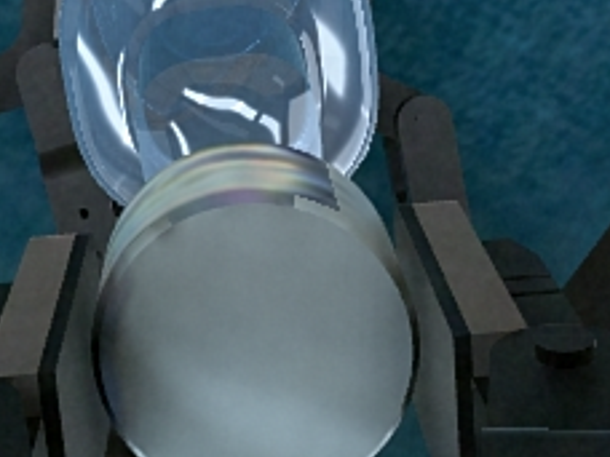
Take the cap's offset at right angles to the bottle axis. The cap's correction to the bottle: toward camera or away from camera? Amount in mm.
Toward camera, 1.7 mm.
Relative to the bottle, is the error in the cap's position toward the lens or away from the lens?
Away from the lens
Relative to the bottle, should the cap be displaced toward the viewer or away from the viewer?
Toward the viewer
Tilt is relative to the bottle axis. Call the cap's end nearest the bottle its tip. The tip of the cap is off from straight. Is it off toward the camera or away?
away
